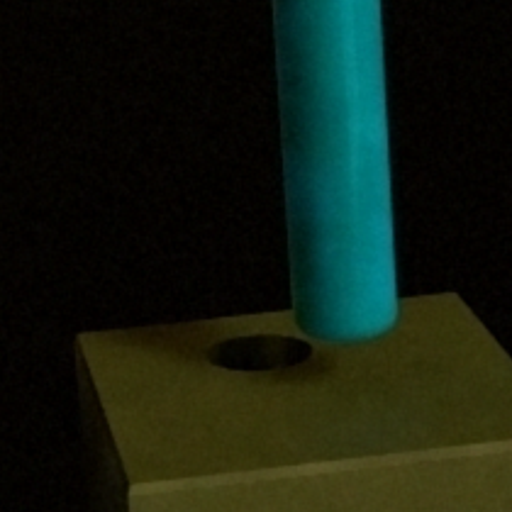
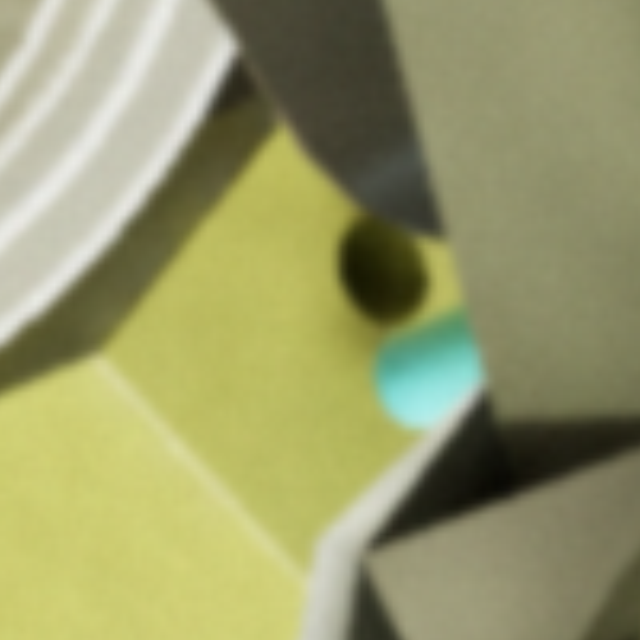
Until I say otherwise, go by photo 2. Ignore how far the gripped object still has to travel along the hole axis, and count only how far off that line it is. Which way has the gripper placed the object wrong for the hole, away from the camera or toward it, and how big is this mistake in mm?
Toward the camera, 4.6 mm.
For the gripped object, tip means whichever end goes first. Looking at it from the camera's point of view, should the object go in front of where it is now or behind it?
behind
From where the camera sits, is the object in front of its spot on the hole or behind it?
in front
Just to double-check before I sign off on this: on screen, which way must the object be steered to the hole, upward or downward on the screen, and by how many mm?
Upward, 7.7 mm
